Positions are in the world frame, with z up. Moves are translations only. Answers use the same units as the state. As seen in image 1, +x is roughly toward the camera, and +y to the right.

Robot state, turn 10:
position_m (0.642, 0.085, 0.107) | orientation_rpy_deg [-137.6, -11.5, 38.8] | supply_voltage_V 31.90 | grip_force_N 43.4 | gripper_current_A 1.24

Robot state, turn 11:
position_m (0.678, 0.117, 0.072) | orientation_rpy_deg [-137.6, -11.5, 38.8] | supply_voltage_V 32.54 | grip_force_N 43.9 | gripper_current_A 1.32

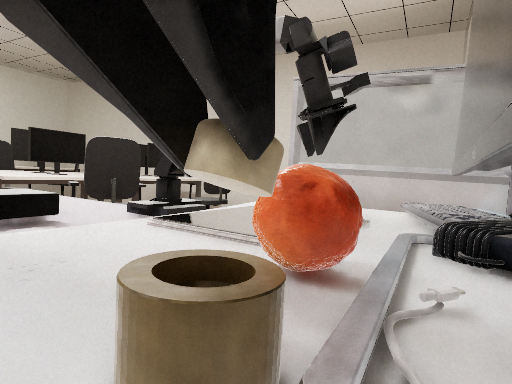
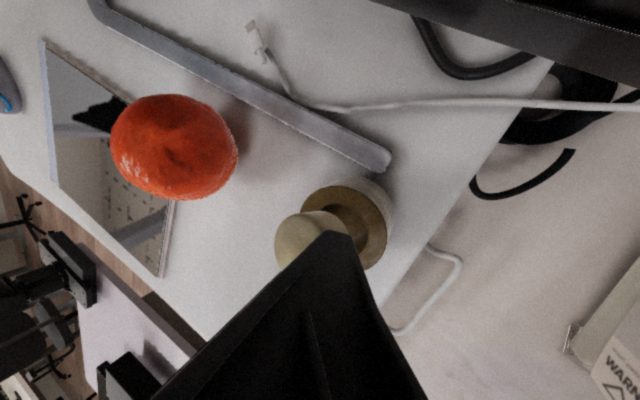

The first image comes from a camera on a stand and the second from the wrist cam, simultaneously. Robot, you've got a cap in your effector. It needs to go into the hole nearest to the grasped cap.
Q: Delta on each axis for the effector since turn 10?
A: (0.036, 0.032, -0.035)
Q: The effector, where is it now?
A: (0.678, 0.117, 0.072)
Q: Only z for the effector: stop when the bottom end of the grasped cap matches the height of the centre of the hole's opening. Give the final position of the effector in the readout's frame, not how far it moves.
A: (0.678, 0.117, 0.043)
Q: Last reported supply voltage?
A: 32.54 V
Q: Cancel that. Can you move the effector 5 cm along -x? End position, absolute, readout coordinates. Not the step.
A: (0.628, 0.117, 0.072)
